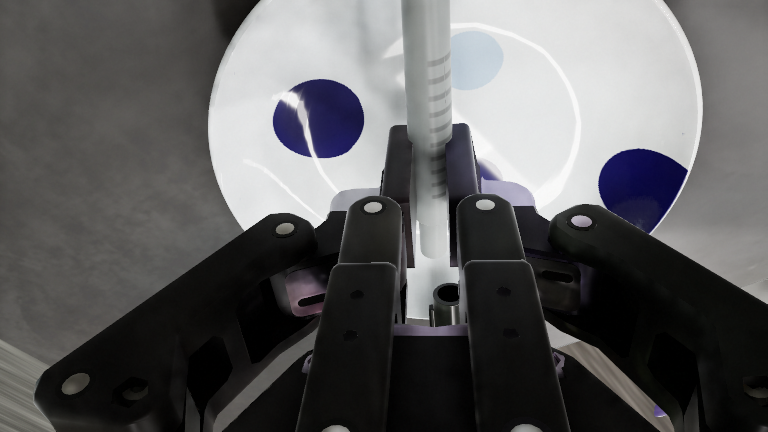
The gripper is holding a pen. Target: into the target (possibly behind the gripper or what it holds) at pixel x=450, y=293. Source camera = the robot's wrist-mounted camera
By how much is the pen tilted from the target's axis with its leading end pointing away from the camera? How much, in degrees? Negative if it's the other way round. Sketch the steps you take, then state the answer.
If it were straight, the pen would be seen about 54° from end-on
It's seen about 38° from end-on
Its back end leans 54 - 38 = 16° toward the camera, so its leading end points away from the camera
Answer: 16

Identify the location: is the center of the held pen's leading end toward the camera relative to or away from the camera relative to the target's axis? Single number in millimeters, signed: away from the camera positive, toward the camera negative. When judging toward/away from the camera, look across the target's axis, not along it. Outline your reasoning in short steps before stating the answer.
Leading end at [433, 248], target at [450, 293]
Gap along the axis ≈ 21.0 mm
Pushed straight in, it lands at [435, 297]
Its miss has a component of 4.2 px toward the camera
Scale that way ≈ 1.91 px/mm
Offset = 4.2 / 1.91 = 2.2 mm
Answer: -2.2

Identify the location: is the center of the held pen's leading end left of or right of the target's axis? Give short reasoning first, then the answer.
Leading end at [433, 248], target at [450, 293]
Gap along the axis ≈ 21.0 mm
Pushed straight in, it lands at [435, 297]
Its miss has a component of 15.0 px left
Scale that way ≈ 2.92 px/mm
Offset = 15.0 / 2.92 = 5.1 mm
Answer: Left
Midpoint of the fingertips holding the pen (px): [430, 155]
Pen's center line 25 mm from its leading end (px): [431, 195]
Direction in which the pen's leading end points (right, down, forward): [0.08, 0.65, 0.75]
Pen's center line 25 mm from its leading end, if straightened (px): [431, 181]
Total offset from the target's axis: 5.6 mm
